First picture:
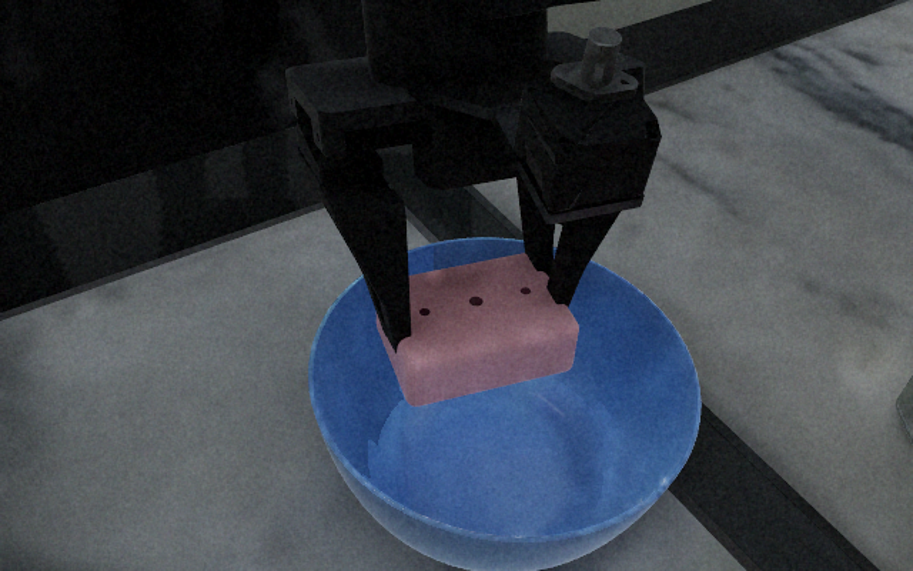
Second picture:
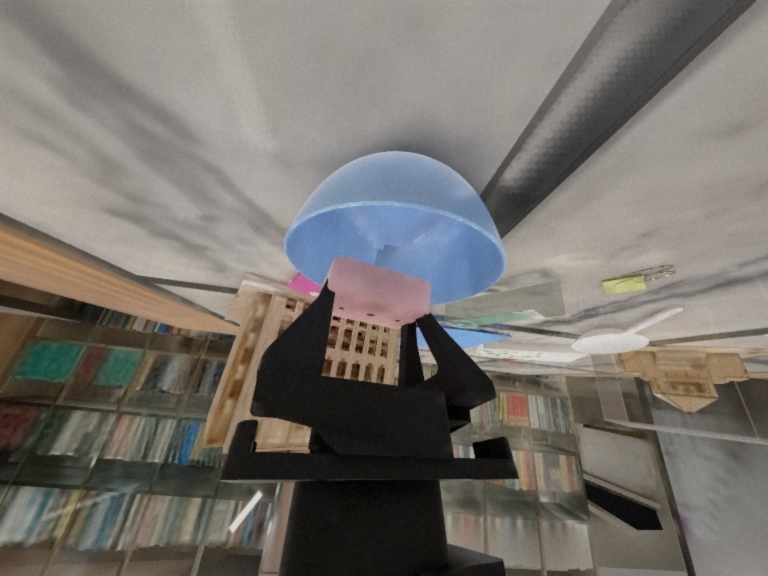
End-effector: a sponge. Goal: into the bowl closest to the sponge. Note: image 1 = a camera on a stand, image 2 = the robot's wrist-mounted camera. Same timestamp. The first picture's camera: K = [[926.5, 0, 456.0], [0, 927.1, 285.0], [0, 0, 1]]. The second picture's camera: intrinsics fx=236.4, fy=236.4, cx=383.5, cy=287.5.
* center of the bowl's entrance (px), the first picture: (505, 366)
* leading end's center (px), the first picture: (472, 349)
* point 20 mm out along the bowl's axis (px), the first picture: (511, 330)
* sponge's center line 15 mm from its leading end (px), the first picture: (474, 320)
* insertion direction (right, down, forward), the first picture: [-0.07, 0.71, 0.70]
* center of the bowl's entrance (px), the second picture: (391, 274)
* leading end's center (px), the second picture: (374, 280)
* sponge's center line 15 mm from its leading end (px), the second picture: (372, 301)
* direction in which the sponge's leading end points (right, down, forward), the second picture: [0.10, -0.90, 0.42]
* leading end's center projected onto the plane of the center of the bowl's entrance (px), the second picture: (376, 267)
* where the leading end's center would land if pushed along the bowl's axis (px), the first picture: (470, 366)

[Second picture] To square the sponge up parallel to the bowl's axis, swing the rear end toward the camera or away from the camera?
away

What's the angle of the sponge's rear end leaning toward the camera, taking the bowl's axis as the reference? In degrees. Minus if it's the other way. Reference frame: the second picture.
+3.5

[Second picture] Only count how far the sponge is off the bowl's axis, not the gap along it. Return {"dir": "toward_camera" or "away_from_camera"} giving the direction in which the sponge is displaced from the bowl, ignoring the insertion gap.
{"dir": "toward_camera"}

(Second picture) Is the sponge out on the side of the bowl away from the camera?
No

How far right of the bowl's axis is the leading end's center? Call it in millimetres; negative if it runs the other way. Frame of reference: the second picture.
-11

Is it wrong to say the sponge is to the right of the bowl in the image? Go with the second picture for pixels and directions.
Yes
